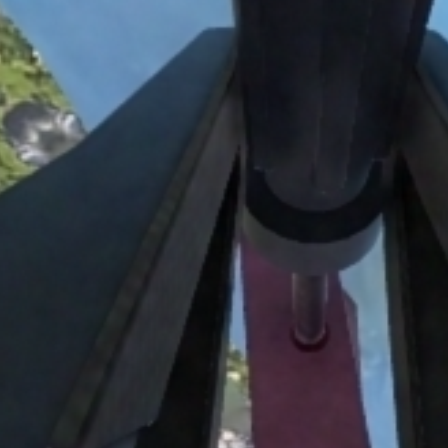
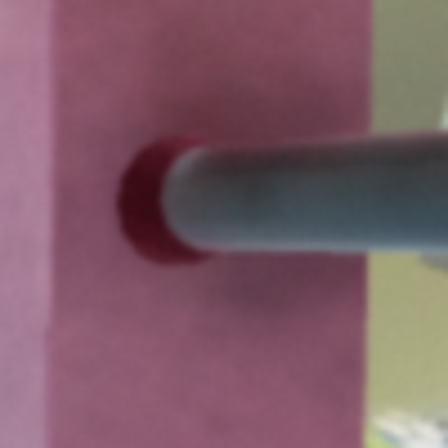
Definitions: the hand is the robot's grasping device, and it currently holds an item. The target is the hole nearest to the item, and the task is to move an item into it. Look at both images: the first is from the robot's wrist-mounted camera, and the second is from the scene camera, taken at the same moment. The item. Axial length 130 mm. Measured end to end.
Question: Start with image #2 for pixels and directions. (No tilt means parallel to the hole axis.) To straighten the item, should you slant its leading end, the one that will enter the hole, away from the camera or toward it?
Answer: toward
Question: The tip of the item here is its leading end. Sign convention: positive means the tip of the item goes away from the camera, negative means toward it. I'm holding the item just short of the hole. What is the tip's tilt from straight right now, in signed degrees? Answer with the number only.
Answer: 3
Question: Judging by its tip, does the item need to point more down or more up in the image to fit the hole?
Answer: up
